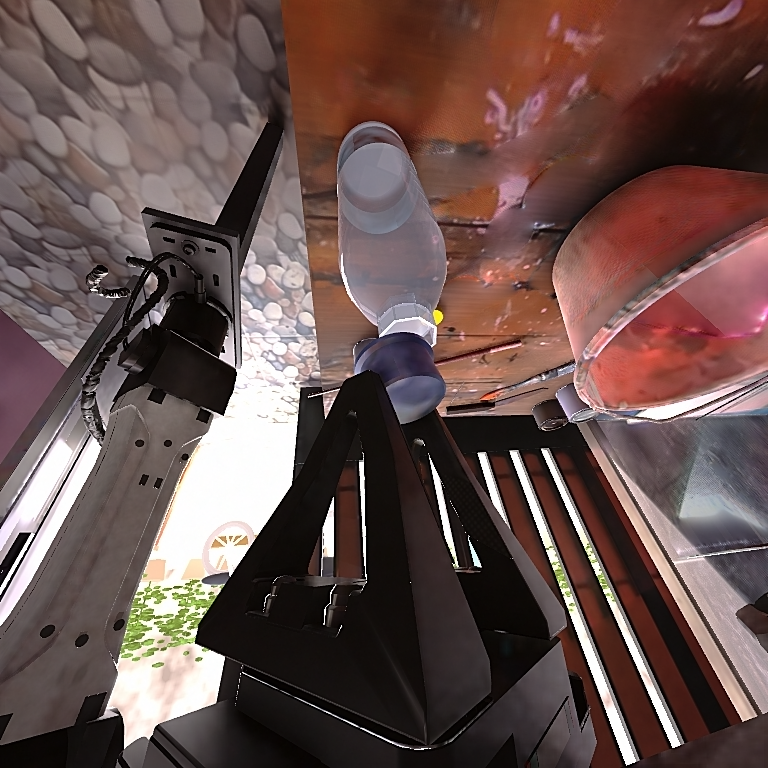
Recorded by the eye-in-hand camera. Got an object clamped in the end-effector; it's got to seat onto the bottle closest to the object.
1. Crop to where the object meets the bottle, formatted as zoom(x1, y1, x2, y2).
zoom(280, 270, 450, 440)
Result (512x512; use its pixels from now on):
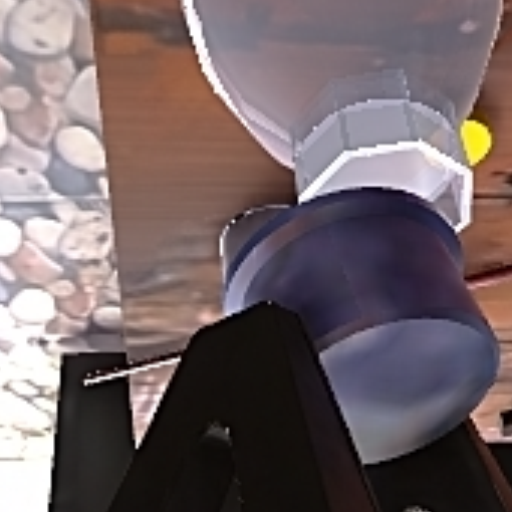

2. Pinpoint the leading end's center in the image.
(342, 283)

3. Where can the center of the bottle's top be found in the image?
(386, 210)

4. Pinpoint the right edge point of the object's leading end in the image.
(458, 247)

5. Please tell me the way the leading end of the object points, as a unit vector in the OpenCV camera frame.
[-0.25, -0.74, 0.62]

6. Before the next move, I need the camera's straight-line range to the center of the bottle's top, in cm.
13.7 cm

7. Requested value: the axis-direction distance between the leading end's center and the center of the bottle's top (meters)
0.017 m

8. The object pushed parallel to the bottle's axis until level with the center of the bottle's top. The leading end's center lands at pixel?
(329, 196)

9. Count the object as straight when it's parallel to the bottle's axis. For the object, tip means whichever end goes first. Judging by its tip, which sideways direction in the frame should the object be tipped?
Right

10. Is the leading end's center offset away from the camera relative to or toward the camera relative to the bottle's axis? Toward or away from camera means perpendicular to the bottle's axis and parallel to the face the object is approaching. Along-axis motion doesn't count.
toward

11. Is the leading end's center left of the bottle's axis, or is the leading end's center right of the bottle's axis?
left

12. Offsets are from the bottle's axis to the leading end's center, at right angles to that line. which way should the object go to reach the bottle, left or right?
right
